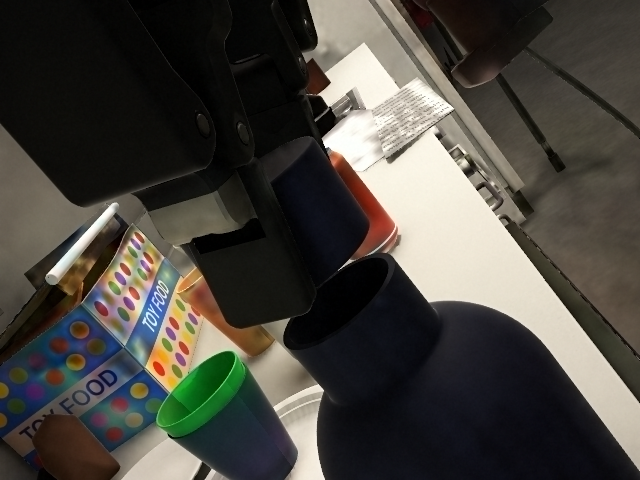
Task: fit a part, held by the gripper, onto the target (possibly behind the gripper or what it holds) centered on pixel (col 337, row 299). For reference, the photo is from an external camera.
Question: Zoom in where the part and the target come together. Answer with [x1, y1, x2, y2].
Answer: [190, 130, 480, 420]
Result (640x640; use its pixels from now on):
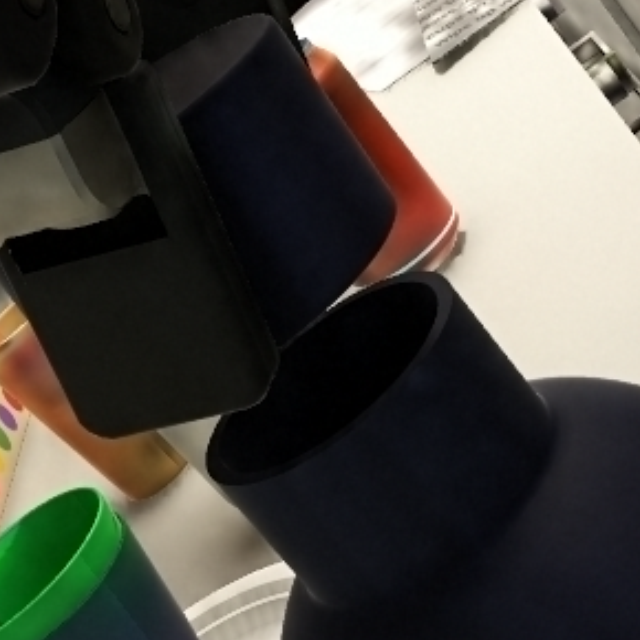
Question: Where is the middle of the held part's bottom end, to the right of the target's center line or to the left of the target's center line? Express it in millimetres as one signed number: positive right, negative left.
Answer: -1.7
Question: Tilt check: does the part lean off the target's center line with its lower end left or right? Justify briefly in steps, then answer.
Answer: Lower end at (246, 301)
10 mm back along its center line: (197, 234)
If it were straight, that would be at (192, 238)
The difference has a component of 6.0 px right
At about 8.72 px/mm, that's 6.0 / 8.72 = 0.7 mm
Its top leans asin(0.7 / 10) = 4° that way, so its lower end points left
So: left
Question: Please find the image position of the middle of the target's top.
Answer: (324, 373)
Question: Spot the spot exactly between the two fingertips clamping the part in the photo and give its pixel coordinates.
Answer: (242, 319)
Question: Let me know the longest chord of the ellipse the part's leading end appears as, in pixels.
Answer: 367 px
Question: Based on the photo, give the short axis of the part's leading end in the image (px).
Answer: 109 px
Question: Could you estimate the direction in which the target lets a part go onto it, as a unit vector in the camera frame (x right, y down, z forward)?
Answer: [0.61, 0.74, 0.28]
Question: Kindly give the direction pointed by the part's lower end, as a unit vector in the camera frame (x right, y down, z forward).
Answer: [0.55, 0.78, 0.28]
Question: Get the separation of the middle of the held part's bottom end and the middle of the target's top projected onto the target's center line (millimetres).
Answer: 12.9 mm
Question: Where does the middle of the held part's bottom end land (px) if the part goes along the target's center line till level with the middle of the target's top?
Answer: (313, 381)
